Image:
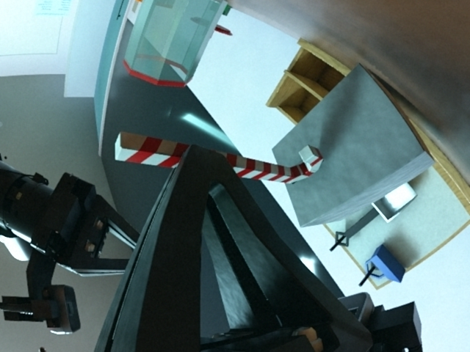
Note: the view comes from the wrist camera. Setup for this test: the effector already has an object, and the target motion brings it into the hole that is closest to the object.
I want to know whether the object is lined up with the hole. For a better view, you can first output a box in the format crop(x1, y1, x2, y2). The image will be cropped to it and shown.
crop(130, 20, 380, 270)
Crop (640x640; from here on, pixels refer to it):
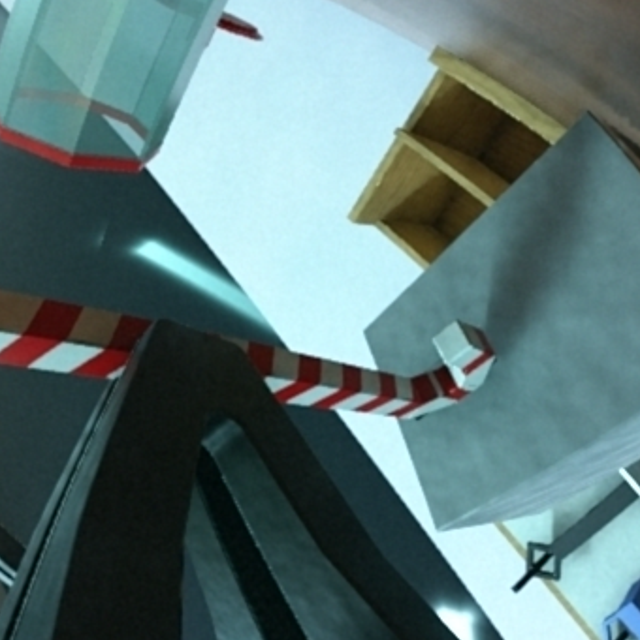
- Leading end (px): (463, 381)
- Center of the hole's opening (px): (447, 375)
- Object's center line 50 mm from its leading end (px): (304, 340)
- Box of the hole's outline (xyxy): [403, 324, 497, 421]
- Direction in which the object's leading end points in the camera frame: [0.73, 0.10, 0.67]
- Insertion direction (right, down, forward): [0.83, 0.05, 0.55]
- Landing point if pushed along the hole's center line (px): (478, 383)
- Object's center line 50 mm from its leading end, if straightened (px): (271, 358)
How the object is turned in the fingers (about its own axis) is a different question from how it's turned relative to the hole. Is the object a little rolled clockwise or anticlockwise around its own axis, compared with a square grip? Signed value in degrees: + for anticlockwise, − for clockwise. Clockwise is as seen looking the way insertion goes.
2
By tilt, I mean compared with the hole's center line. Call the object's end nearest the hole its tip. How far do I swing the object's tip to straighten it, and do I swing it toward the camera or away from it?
9°, toward the camera
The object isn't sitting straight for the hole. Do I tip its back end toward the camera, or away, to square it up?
Away
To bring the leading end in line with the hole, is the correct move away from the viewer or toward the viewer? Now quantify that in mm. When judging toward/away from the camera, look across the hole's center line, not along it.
Away, 9.3 mm
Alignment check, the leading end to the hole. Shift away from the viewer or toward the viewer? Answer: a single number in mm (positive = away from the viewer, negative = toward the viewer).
9.3
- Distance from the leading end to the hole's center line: 9.4 mm
